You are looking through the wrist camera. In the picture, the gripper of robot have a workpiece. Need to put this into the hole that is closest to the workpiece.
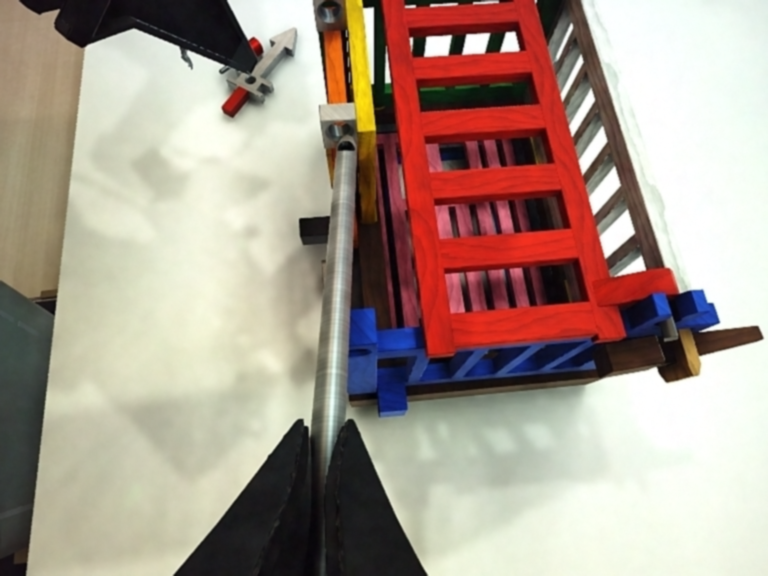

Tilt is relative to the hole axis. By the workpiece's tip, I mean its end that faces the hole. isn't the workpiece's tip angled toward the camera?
no
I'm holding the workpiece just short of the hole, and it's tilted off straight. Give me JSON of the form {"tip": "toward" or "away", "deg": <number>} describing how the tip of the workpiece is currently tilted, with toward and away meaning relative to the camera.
{"tip": "away", "deg": 20}
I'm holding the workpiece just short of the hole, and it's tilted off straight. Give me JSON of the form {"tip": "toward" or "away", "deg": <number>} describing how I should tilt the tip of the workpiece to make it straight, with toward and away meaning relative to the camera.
{"tip": "toward", "deg": 20}
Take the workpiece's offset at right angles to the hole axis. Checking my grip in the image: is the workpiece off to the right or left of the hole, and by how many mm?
Right, 2.9 mm
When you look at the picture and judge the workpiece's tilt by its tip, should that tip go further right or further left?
The tip should go further left.
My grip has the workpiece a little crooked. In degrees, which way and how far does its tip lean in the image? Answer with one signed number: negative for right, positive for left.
-5°
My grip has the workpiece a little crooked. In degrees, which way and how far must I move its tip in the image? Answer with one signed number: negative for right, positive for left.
5°
